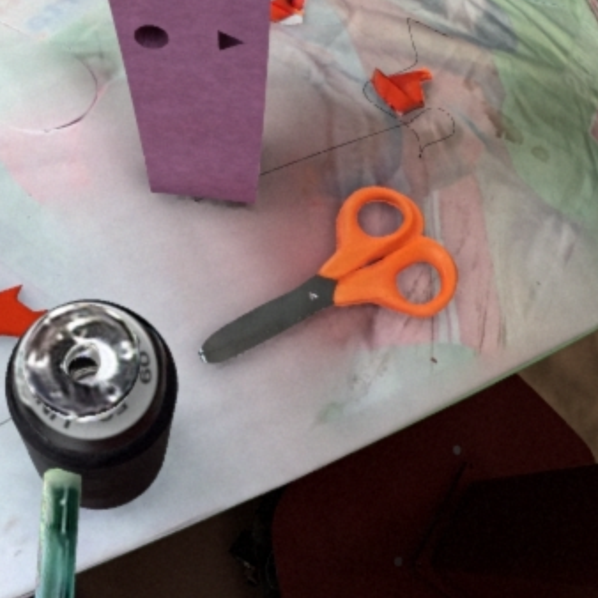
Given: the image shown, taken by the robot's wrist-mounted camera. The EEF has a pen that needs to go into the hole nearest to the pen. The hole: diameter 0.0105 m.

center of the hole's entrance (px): [151, 37]
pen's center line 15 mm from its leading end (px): [58, 535]
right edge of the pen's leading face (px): [81, 472]
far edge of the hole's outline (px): [149, 48]
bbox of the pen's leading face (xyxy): [43, 467, 81, 473]
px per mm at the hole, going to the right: 3.3
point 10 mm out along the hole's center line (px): [147, 58]
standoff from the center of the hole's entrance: 134 mm
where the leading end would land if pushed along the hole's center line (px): [144, 40]
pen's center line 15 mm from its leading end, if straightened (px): [50, 534]
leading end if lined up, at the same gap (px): [71, 471]
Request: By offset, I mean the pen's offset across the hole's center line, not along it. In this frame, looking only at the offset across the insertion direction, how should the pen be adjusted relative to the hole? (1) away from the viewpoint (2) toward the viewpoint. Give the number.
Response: 2
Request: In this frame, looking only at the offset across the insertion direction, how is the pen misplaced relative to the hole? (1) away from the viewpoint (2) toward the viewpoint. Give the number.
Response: 1
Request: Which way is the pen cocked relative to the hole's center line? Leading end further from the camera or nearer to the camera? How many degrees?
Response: 4° further
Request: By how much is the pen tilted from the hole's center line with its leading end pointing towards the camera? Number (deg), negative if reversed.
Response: -4
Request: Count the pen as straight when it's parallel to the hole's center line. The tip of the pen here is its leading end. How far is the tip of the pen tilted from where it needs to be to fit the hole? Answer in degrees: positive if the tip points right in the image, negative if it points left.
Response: -7°
